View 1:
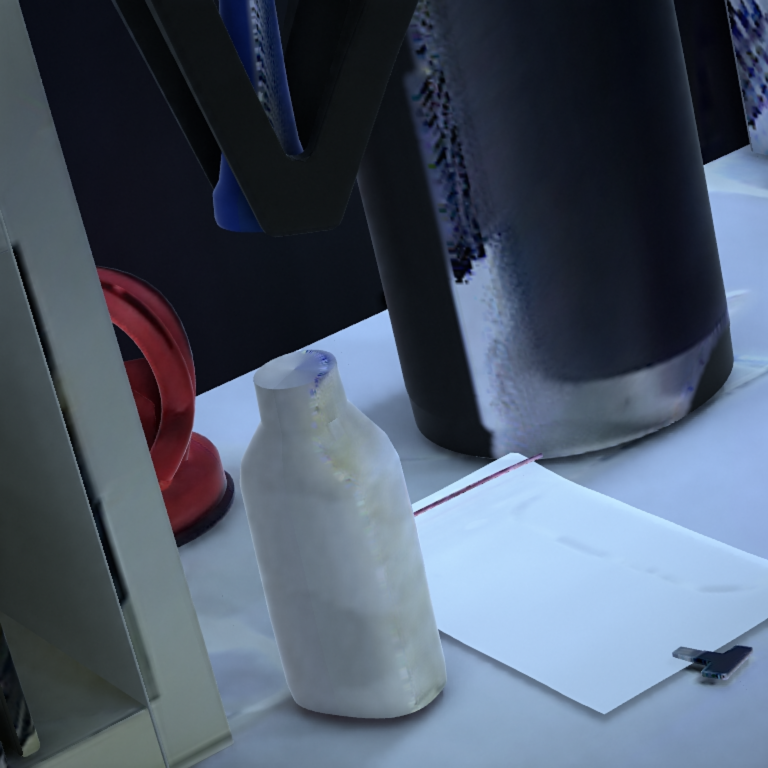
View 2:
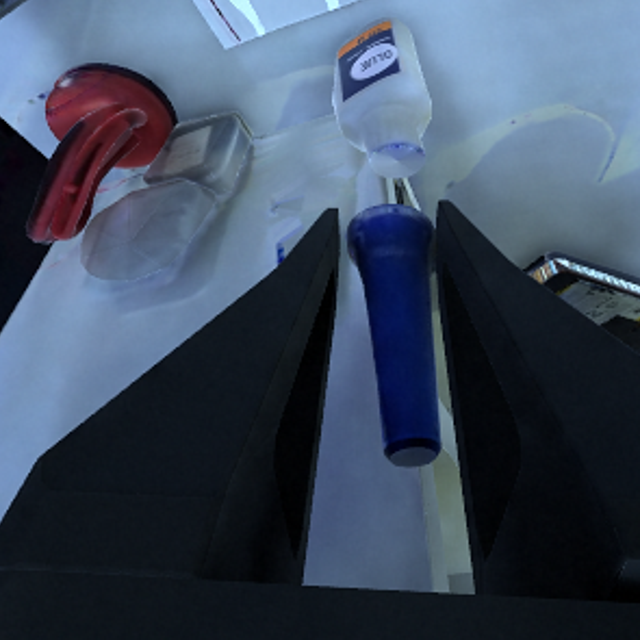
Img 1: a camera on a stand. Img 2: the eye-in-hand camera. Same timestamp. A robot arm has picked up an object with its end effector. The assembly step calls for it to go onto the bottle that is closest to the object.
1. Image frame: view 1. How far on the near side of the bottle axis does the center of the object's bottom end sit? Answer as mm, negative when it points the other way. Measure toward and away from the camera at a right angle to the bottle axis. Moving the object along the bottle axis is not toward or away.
-5.6
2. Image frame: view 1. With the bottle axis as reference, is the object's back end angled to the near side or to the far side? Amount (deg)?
1° to the far side
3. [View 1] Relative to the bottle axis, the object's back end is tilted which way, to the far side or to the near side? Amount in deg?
1° to the far side
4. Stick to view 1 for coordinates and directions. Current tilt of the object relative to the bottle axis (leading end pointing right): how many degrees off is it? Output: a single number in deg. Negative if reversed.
-6
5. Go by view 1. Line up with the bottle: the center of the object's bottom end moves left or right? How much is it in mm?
3.1 mm left
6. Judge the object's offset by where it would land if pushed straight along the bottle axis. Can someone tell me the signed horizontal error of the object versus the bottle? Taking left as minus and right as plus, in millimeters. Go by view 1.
+3.1 mm
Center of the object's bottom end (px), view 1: (271, 214)
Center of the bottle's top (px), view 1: (294, 368)
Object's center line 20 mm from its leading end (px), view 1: (256, 114)
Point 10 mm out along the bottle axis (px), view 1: (282, 322)
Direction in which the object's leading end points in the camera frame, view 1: [0.13, 0.93, 0.35]
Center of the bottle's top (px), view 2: (397, 160)
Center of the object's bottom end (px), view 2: (390, 232)
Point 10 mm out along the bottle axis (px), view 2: (400, 184)
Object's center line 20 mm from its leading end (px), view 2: (397, 302)
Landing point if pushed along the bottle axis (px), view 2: (381, 152)
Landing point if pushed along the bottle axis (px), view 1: (307, 354)
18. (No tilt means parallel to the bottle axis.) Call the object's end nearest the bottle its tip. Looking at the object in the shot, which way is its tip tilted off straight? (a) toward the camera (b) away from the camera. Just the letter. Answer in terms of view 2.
b
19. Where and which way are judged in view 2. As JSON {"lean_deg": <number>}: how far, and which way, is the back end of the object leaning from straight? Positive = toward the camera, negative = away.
{"lean_deg": 6}
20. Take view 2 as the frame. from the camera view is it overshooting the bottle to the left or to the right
to the left
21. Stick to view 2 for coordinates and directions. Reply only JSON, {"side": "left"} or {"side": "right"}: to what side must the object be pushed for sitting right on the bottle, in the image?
{"side": "right"}
